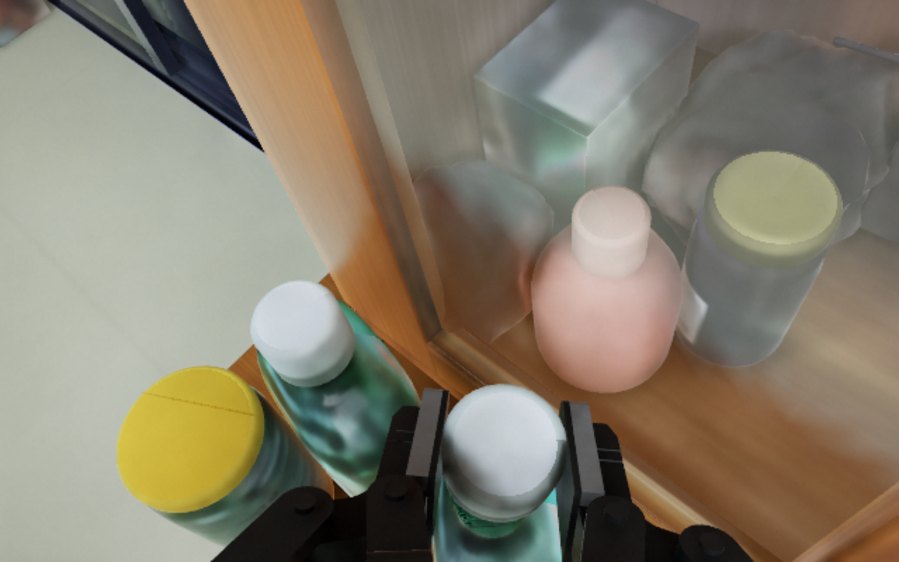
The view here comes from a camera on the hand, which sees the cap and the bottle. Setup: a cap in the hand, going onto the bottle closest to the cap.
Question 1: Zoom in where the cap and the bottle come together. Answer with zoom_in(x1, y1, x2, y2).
zoom_in(400, 360, 600, 560)
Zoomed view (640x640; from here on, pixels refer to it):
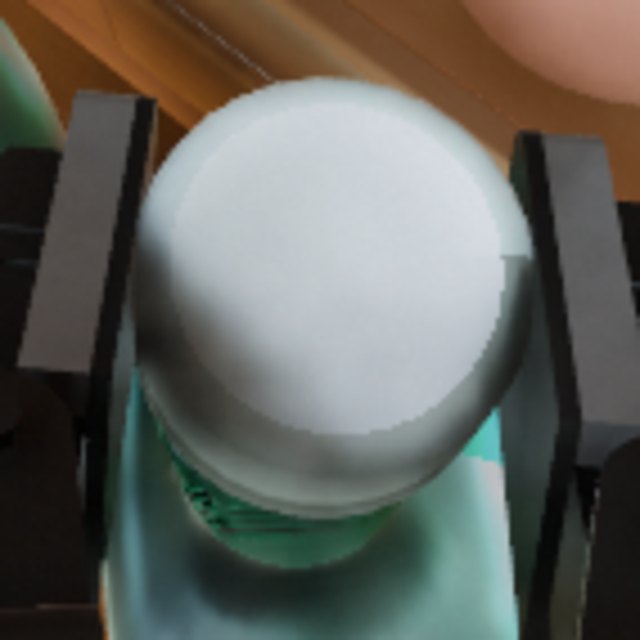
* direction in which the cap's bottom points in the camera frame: [0.00, 0.42, 0.91]
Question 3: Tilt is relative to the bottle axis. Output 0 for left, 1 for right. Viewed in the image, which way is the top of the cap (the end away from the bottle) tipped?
1
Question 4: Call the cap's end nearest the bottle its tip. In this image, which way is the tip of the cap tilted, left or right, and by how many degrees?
Left, 6 degrees
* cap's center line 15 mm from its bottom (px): [328, 289]
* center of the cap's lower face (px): [316, 327]
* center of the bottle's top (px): [273, 384]
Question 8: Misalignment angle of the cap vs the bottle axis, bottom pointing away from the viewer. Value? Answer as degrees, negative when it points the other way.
8
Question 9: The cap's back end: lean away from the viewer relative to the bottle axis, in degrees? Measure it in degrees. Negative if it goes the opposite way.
-8
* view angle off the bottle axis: 17°
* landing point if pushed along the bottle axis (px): [329, 375]
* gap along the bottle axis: 14 mm
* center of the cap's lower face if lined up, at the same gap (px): [256, 336]
